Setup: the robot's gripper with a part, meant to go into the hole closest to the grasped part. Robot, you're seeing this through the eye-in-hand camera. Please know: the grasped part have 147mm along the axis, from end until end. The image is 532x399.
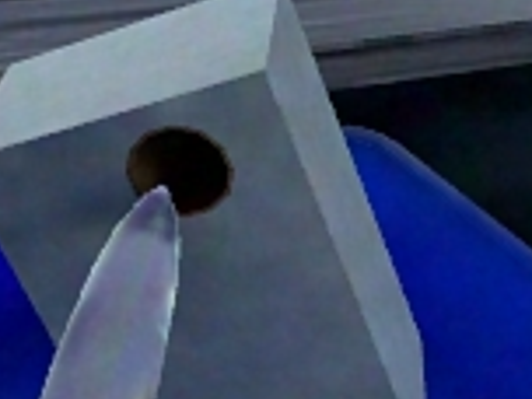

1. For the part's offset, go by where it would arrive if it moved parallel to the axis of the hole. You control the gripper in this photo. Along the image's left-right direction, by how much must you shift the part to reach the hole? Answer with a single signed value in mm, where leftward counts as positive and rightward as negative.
-2 mm

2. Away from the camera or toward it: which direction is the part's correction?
Toward the camera.

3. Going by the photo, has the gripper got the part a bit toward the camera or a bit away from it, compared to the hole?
A bit away from the camera, 3 mm.
